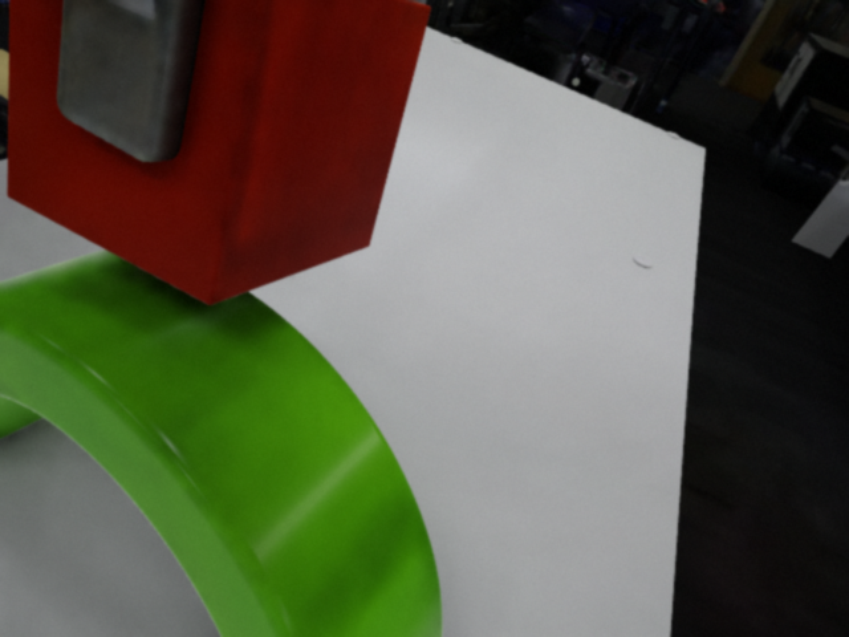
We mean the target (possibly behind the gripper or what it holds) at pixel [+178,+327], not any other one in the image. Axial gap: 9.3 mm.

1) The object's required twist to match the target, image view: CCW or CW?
CW
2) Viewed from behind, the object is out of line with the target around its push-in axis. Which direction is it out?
Counterclockwise
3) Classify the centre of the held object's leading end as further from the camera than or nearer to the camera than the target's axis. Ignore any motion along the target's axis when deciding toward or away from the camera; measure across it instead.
Further
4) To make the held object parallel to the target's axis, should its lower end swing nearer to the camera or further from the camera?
Further
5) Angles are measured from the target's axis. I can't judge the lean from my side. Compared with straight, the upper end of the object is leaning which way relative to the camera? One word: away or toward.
away
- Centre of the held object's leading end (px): (204, 224)
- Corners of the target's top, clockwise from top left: (34, 334), (212, 262), (298, 321), (134, 414)
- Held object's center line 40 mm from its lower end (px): (232, 20)
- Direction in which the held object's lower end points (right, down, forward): [-0.26, 0.87, 0.42]
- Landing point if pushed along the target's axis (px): (198, 262)
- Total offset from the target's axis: 22.7 mm
